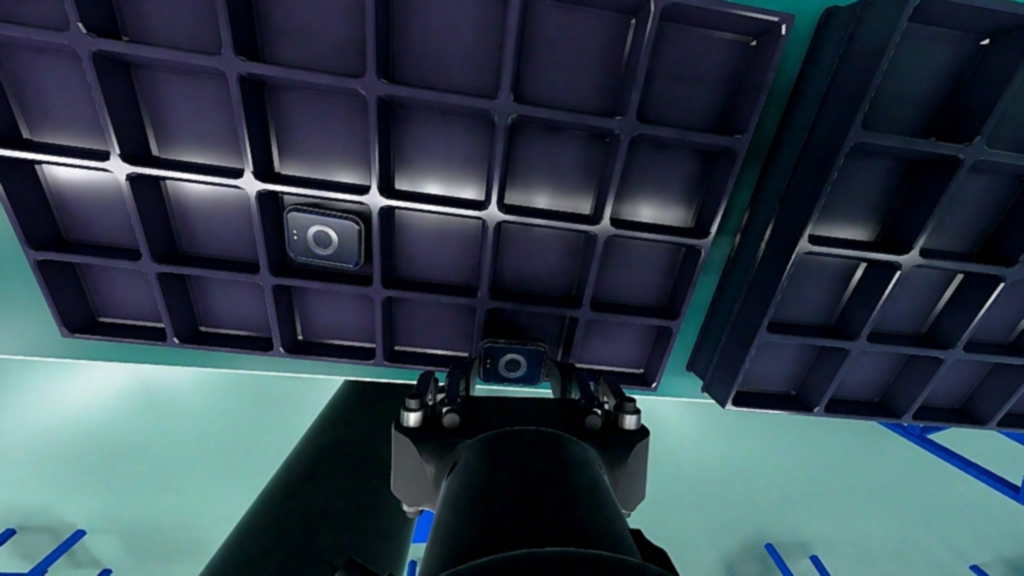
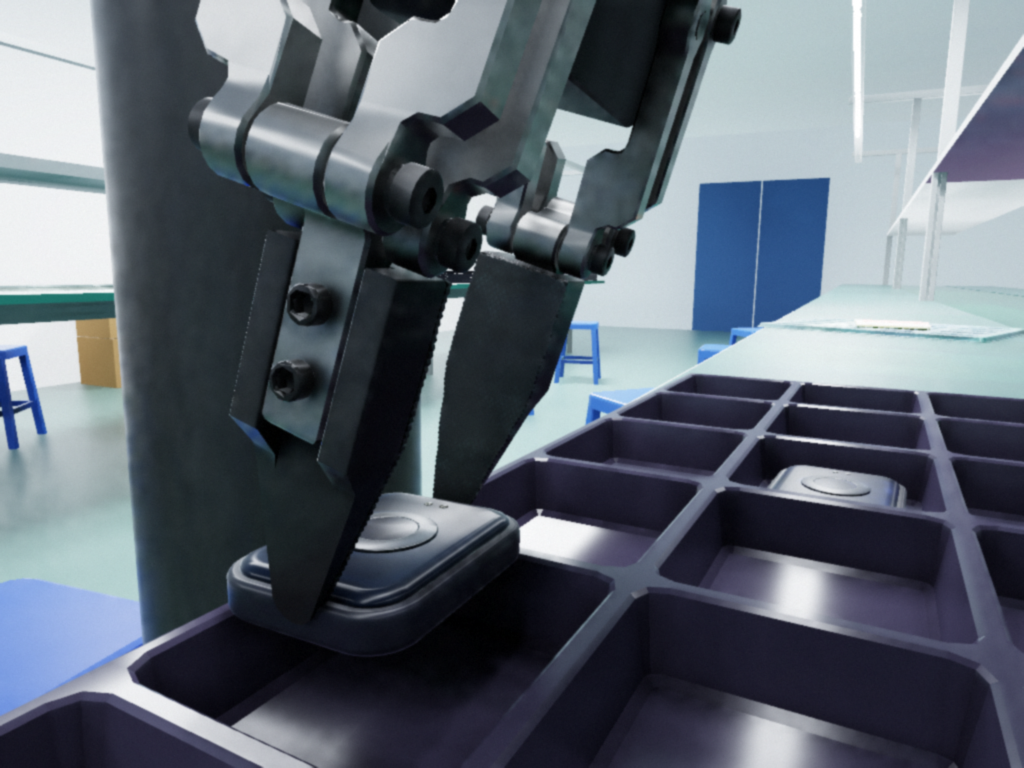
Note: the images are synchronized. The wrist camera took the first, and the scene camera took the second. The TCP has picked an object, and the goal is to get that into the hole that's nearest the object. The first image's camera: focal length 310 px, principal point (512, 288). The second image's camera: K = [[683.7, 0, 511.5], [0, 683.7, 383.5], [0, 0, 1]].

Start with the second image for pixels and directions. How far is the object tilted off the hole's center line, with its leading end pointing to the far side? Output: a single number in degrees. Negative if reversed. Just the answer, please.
0
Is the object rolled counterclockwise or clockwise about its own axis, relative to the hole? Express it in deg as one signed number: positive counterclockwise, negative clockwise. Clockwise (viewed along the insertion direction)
2
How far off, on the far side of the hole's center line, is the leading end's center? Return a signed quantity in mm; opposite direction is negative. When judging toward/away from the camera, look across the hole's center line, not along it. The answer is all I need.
14.9
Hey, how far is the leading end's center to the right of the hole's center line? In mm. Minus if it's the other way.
-2.7
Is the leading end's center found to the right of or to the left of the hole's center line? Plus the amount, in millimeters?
2.7 mm left
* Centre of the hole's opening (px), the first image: (527, 345)
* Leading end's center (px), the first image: (512, 357)
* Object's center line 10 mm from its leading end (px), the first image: (512, 365)
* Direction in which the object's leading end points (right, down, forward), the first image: [-0.02, -0.37, 0.93]
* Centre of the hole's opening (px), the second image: (402, 617)
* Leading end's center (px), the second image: (387, 580)
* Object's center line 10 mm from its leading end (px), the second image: (385, 531)
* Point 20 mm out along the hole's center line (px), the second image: (400, 508)
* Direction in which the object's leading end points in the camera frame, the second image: [-0.01, 0.99, 0.16]
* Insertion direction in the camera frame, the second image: [-0.01, 0.99, 0.16]
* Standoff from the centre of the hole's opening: 0.2 mm
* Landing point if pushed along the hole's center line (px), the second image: (387, 581)
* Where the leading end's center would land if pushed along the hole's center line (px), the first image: (512, 357)
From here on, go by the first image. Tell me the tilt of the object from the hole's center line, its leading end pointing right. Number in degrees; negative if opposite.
0
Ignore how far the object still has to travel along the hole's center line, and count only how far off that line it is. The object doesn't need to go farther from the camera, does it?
No, it doesn't.
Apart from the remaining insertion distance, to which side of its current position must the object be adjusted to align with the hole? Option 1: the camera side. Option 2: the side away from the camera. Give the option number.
1
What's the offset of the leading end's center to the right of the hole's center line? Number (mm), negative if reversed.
-12.1
